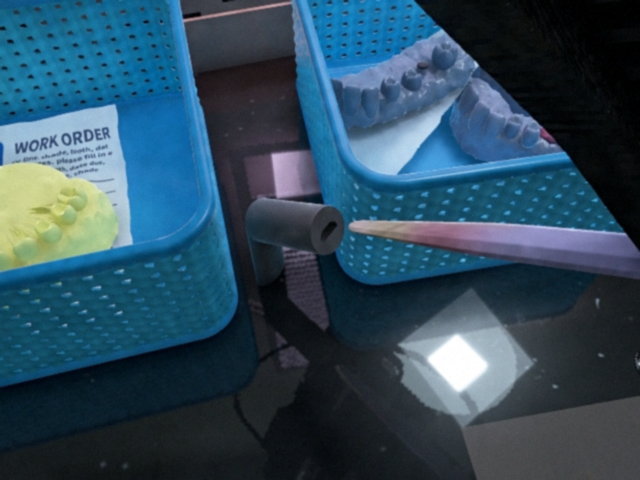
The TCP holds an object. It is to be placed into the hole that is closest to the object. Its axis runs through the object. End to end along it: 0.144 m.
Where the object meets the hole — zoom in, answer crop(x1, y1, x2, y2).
crop(250, 140, 450, 340)
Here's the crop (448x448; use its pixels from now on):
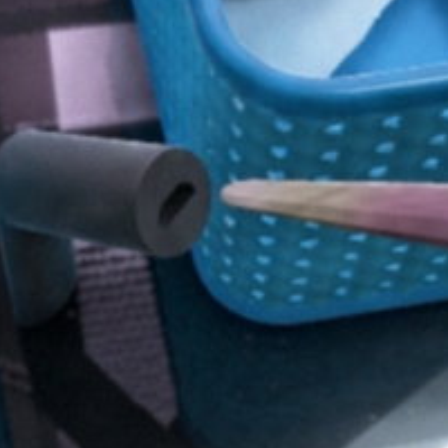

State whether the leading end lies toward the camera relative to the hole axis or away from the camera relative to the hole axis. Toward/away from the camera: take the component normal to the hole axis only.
Toward

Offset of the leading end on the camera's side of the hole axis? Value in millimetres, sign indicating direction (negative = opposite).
2

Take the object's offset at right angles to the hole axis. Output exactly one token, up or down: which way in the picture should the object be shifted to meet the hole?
down

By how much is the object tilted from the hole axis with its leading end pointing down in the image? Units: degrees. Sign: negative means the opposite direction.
1

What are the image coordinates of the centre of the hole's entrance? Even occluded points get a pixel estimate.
(174,202)

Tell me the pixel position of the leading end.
(224,190)

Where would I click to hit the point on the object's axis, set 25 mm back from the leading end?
(399,209)

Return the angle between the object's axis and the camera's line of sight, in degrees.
48°

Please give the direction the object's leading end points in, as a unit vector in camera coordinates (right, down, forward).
[-0.70, -0.10, 0.71]

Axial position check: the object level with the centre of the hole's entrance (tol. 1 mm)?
No

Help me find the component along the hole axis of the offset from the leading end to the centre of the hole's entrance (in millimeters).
9 mm

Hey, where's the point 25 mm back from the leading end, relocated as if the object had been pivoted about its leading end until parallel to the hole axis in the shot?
(401,216)

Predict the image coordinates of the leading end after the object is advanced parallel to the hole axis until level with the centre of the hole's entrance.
(168,182)

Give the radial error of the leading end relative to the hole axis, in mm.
3 mm
